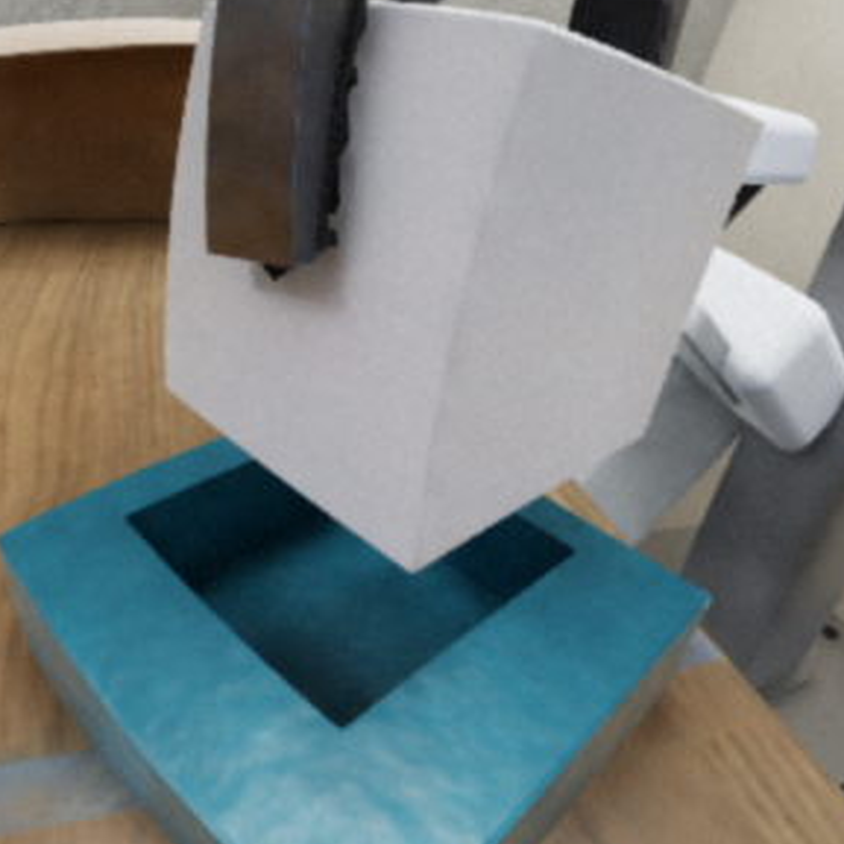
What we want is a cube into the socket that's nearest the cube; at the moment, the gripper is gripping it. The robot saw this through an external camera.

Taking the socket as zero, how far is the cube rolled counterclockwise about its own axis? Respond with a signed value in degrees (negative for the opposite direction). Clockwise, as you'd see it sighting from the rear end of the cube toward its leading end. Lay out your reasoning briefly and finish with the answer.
Across its leading end, its midline runs from x=302, y=346 to x=552, y=491
Matched to the socket, that would run from x=303, y=346 to x=551, y=492
So it's rolled about 0°
Final answer: 0
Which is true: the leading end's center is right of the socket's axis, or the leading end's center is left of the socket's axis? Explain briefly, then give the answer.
Leading end at x=409, y=408, socket at x=350, y=532
Gap along the axis ≈ 30.6 mm
Pushed straight in, it lands at x=389, y=543
Its miss has a component of 40.6 px right
Scale that way ≈ 4.78 px/mm
Offset = 40.6 / 4.78 = 8.5 mm
Final answer: right
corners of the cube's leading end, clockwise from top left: x=163, y=389, x=412, y=319, x=644, y=438, x=412, y=578
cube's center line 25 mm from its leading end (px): x=435, y=275
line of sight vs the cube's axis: 63°
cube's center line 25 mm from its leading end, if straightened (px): x=436, y=275
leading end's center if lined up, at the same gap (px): x=364, y=397
